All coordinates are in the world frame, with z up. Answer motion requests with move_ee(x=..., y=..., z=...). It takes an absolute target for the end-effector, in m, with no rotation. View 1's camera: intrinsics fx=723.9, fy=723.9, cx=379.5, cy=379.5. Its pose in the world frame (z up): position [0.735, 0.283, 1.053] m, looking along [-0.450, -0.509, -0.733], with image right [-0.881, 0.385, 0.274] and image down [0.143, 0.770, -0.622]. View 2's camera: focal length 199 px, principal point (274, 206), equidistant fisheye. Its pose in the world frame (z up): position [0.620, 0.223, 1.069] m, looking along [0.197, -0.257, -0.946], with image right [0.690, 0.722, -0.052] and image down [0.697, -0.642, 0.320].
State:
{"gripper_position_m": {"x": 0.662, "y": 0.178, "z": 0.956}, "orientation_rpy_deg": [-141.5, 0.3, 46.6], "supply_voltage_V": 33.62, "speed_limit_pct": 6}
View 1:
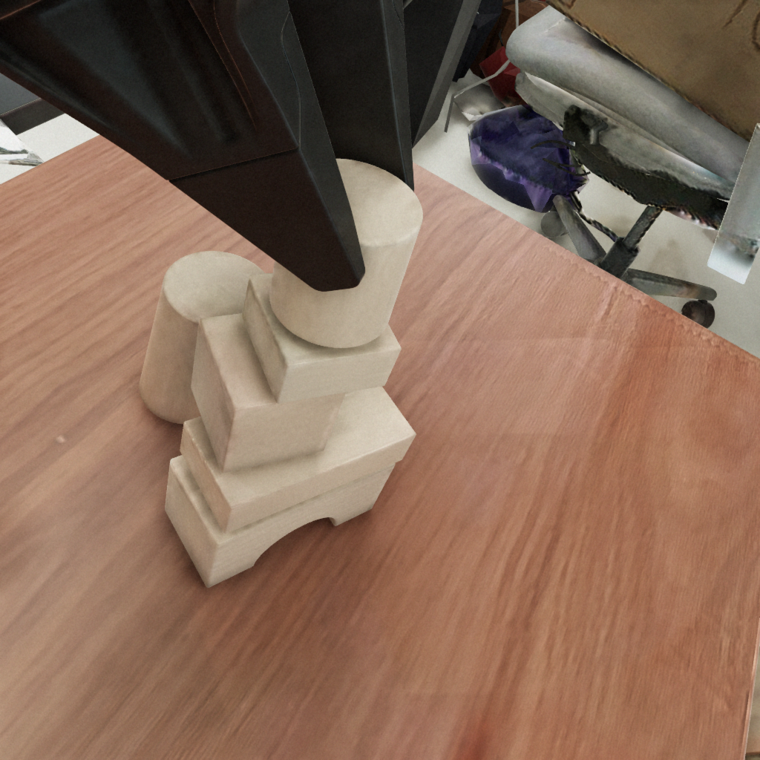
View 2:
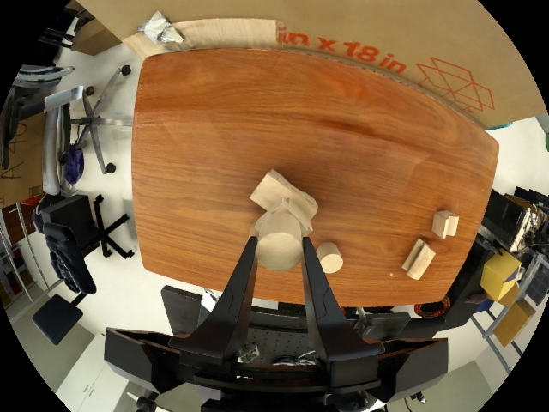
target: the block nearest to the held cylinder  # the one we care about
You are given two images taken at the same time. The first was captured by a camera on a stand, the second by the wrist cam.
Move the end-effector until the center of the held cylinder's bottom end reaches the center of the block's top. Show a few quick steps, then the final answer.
Now at {"x": 0.662, "y": 0.178, "z": 0.956}
Move by {"x": 0.001, "y": 0.000, "z": -0.002}
x: 0.662 + 0.001 = 0.663
y: 0.178 + 0.000 = 0.178
z: 0.956 - 0.002 = 0.954
Final answer: move_ee(x=0.663, y=0.178, z=0.954)
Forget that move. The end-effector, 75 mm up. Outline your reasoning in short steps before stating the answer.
Now at {"x": 0.662, "y": 0.178, "z": 0.956}
Move by {"x": 0.000, "y": 0.000, "z": 0.075}
x: 0.662 + 0.000 = 0.662
y: 0.178 + 0.000 = 0.178
z: 0.956 + 0.075 = 1.031
Final answer: move_ee(x=0.662, y=0.178, z=1.031)
